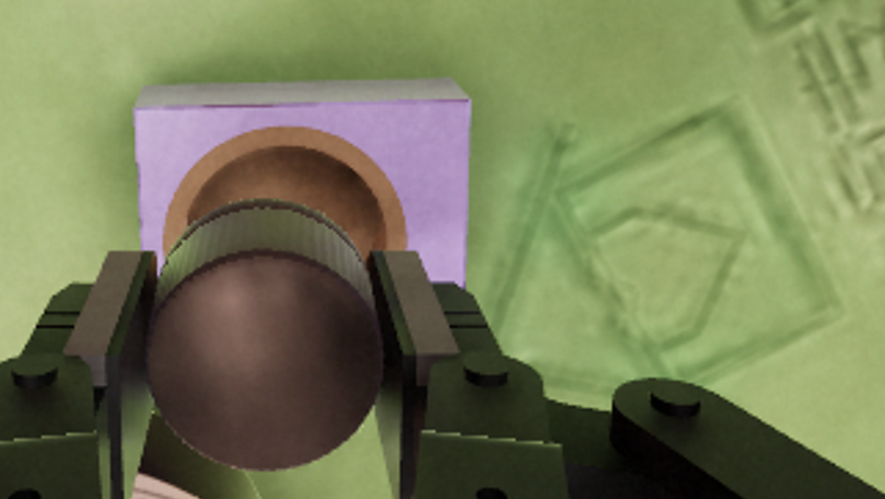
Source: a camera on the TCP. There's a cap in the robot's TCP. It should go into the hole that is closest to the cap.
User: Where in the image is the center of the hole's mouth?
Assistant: (285, 244)
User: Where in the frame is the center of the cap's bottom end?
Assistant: (264, 298)
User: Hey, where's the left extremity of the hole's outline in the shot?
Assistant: (183, 251)
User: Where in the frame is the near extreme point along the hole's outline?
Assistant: (278, 145)
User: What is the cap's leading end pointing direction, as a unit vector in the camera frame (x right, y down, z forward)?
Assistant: [0.00, -0.22, 0.98]
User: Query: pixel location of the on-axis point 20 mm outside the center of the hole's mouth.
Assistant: (289, 287)
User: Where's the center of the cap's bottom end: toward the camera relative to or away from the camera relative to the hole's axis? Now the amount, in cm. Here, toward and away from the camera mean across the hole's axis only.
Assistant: toward, 0.5 cm
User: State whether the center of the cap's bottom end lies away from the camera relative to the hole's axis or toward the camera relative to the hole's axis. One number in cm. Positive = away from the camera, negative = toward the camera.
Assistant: -0.5
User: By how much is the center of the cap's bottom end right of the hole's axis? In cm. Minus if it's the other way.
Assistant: -0.4
